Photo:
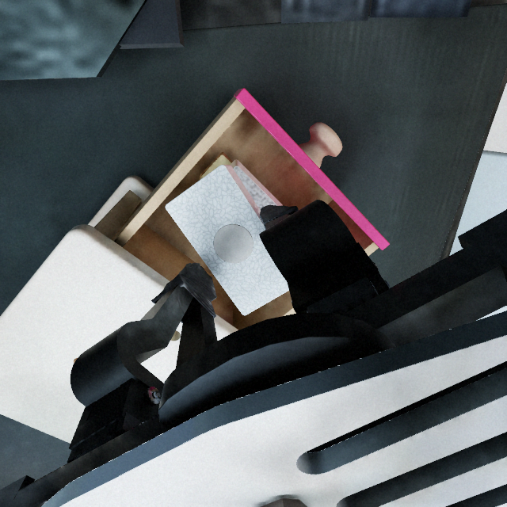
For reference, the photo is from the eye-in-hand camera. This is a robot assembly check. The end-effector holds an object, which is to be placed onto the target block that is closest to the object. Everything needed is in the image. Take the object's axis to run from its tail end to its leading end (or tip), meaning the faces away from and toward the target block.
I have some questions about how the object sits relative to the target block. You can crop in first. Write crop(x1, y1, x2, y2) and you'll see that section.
crop(130, 90, 420, 380)
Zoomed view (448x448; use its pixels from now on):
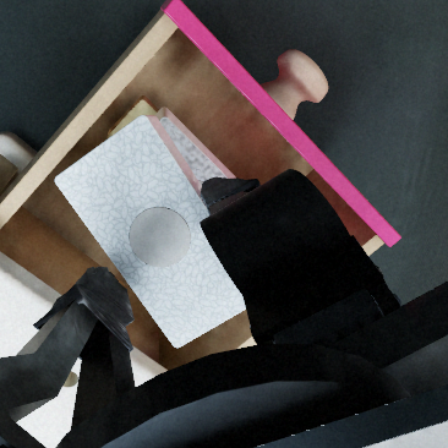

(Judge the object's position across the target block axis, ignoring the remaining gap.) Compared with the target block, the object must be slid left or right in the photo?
Right

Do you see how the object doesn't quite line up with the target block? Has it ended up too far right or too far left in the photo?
It's ended up too far left.

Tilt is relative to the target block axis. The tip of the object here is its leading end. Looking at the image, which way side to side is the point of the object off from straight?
Right

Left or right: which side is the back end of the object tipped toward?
Left

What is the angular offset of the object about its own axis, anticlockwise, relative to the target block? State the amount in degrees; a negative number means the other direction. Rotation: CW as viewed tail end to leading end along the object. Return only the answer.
-11

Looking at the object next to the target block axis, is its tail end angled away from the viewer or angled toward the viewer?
Toward

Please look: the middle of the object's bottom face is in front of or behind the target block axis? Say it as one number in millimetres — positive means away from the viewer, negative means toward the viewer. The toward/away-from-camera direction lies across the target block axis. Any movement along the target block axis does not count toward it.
-6.5
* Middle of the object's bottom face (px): [168, 225]
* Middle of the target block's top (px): [194, 203]
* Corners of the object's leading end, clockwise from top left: [72, 171], [154, 113], [262, 278], [180, 326]
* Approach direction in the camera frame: [-0.06, -0.46, 0.89]
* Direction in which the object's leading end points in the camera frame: [0.08, -0.26, 0.96]
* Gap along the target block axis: 34.3 mm
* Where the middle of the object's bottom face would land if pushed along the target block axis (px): [166, 192]
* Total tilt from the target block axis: 15°
